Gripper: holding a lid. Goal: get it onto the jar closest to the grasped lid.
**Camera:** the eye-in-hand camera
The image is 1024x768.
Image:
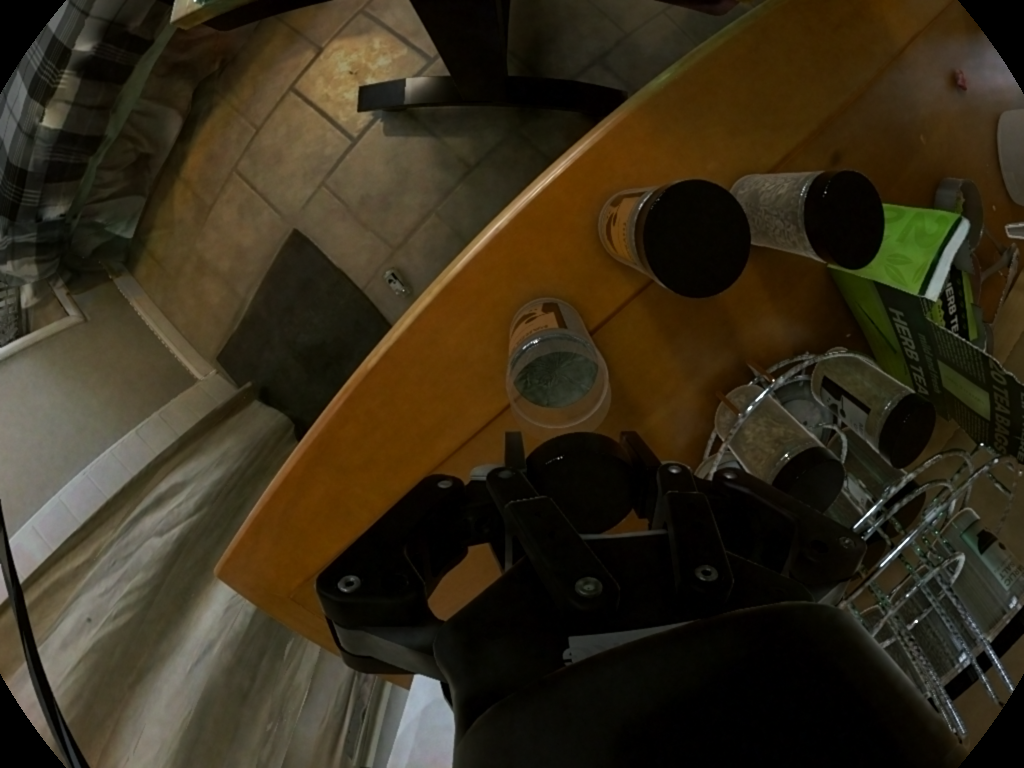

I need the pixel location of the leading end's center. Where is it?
(576, 478)

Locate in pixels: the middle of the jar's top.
(557, 384)

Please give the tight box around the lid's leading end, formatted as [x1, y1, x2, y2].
[518, 431, 632, 518]

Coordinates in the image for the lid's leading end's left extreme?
(519, 489)

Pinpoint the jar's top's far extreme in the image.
(566, 428)

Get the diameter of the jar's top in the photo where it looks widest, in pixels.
103 px

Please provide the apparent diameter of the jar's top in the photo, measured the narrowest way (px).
93 px

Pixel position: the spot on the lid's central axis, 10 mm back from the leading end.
(579, 496)

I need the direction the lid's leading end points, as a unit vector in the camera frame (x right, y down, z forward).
[0.00, -0.46, 0.89]

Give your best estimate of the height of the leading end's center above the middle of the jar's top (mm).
30.3 mm

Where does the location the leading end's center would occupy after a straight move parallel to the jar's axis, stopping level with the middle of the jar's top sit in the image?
(568, 437)

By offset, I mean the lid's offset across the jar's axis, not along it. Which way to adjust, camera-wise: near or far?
Near.

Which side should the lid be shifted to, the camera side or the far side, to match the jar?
The camera side, 26.8 mm.

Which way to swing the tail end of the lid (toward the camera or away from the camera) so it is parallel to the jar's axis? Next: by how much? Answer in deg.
toward, 3°

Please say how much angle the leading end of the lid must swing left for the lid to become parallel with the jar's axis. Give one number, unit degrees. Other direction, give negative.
-1

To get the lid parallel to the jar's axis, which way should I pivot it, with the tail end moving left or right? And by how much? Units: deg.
left, 1°
